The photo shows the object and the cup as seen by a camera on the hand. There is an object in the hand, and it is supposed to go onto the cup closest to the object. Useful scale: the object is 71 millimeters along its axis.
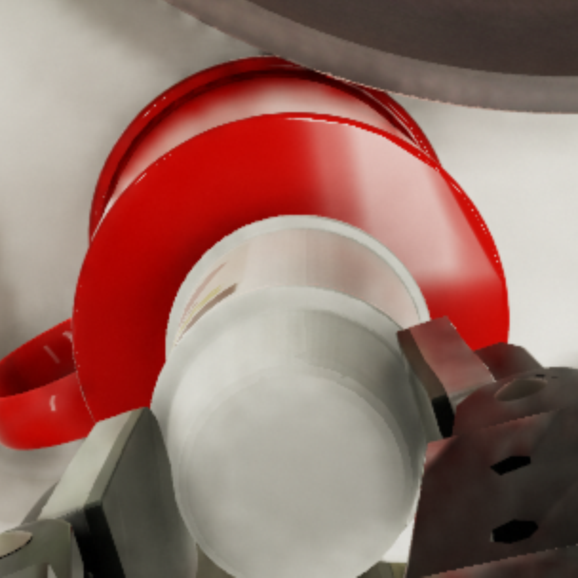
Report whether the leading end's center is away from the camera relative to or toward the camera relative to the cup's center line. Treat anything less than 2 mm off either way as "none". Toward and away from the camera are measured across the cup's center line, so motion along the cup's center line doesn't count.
none

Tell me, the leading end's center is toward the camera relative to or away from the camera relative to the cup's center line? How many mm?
0.2 mm toward

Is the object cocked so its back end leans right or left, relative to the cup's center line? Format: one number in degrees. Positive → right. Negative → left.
-3.6

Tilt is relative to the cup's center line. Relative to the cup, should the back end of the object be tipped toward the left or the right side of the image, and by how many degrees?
Toward the right side, 3.6 degrees

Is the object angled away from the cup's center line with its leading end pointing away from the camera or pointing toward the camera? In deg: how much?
6.5 degrees away
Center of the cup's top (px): (294, 332)
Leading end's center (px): (299, 346)
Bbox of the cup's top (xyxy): [70, 115, 509, 536]
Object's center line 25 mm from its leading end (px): (298, 381)
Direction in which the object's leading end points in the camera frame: [0.00, -0.09, 1.00]
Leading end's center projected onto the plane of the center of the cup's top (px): (296, 331)
